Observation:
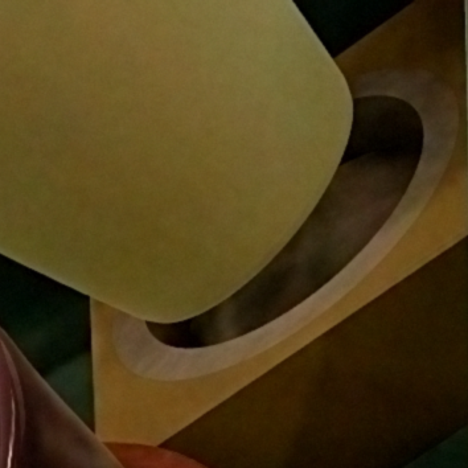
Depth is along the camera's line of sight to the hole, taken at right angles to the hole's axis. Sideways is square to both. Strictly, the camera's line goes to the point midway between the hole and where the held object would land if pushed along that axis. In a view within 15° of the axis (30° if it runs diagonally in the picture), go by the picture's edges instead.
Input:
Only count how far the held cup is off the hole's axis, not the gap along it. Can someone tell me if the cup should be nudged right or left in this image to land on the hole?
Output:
It should be nudged right.
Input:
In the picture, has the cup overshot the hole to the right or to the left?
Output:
It has overshot to the left.
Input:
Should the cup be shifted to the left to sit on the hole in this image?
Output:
No
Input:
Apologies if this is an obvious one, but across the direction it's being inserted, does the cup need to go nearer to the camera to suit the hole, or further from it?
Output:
nearer
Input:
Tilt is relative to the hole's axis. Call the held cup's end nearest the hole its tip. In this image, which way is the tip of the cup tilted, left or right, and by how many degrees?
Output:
Right, 8.2 degrees
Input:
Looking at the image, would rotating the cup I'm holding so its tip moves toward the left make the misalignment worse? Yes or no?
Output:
No
